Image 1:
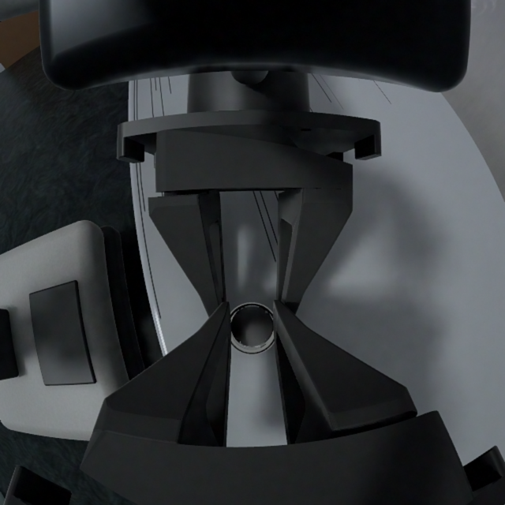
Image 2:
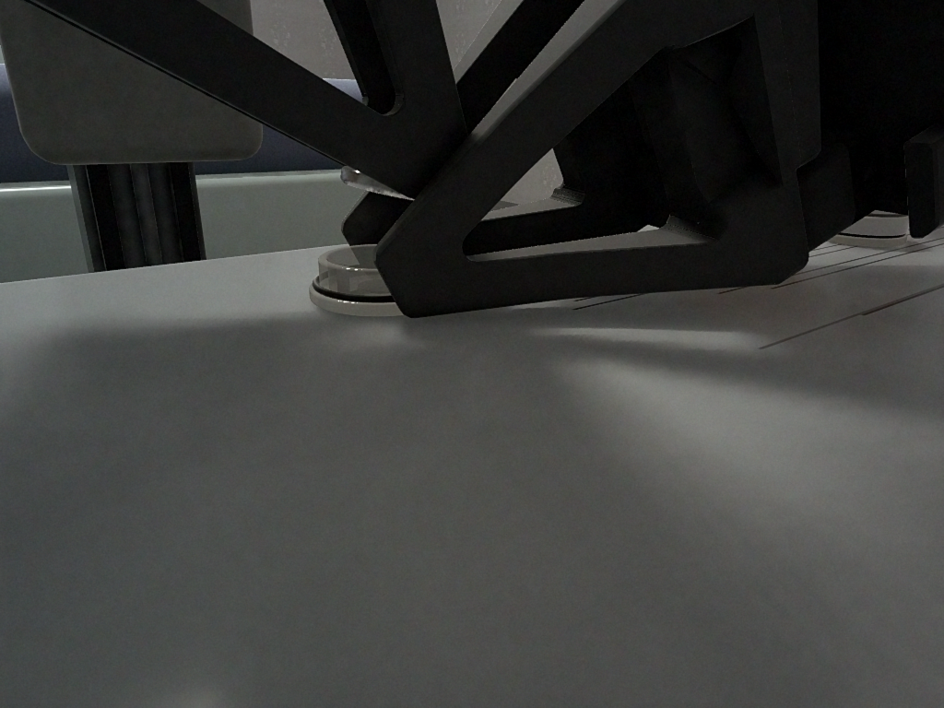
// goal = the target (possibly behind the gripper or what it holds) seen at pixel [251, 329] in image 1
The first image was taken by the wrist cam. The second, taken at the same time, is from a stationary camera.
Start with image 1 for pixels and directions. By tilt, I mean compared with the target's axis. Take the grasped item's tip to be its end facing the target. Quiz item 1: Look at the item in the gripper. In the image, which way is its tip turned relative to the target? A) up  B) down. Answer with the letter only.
B
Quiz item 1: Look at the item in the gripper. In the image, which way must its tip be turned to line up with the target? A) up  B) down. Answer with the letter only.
A
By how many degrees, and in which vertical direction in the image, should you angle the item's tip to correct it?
12° up
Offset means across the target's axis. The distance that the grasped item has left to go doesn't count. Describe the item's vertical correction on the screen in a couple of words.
Move it down
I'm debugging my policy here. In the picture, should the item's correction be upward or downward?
Downward
